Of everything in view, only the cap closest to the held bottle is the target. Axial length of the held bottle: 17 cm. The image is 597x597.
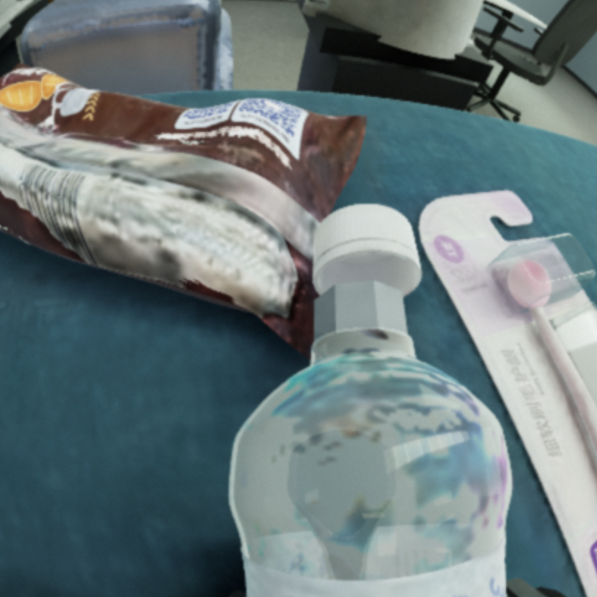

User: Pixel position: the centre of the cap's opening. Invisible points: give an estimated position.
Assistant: [367, 282]
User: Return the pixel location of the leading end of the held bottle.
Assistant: [359, 304]
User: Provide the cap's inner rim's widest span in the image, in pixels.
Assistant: 99 px
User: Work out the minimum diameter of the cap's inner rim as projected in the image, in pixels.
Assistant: 52 px
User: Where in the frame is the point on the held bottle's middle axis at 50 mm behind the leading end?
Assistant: [371, 496]
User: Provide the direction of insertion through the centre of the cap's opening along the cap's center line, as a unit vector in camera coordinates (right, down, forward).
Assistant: [-0.06, -0.81, 0.58]
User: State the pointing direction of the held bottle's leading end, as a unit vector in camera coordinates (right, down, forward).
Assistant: [-0.05, -0.81, 0.59]
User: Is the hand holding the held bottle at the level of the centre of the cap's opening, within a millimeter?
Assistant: No
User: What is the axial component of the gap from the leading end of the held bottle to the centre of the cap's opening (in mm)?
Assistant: 6 mm
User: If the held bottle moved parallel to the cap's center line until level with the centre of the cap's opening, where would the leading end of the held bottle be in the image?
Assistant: [358, 286]
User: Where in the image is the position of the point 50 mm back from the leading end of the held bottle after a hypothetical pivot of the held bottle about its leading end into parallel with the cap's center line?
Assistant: [373, 496]
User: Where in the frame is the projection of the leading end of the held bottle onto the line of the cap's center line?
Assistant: [369, 300]
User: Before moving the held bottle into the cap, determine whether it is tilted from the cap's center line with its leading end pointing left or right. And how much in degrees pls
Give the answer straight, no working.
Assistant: Right, 0.7°
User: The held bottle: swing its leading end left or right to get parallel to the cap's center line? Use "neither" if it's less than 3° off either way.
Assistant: neither
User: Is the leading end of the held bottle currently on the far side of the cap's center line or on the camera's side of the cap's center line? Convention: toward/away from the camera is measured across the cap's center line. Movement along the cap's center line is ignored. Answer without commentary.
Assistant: Far side
